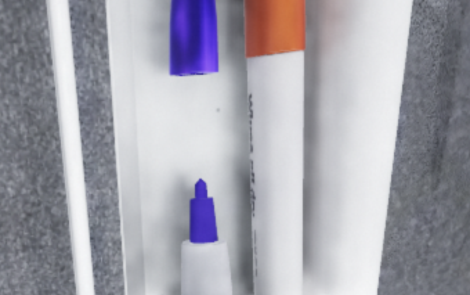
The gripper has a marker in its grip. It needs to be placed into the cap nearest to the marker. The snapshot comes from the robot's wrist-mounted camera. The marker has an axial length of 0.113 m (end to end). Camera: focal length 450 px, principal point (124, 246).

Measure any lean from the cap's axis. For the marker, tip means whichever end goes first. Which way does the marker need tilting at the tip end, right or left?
Right
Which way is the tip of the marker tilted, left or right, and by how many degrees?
Left, 3 degrees
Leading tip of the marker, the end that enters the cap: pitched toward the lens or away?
Away
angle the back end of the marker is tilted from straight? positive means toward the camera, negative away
+8°
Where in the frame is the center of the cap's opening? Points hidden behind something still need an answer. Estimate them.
(193, 74)
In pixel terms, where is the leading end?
(200, 177)
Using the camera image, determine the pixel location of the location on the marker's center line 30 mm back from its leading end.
(205, 263)
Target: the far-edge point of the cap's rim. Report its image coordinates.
(193, 75)
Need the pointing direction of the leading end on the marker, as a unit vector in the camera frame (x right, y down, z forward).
[-0.08, -0.98, -0.16]
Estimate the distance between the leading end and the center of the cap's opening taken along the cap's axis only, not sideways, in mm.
33.2 mm
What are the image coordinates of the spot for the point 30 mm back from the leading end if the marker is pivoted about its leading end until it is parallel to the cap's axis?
(201, 259)
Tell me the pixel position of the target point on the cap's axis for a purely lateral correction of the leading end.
(195, 180)
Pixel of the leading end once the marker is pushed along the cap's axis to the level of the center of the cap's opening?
(199, 74)
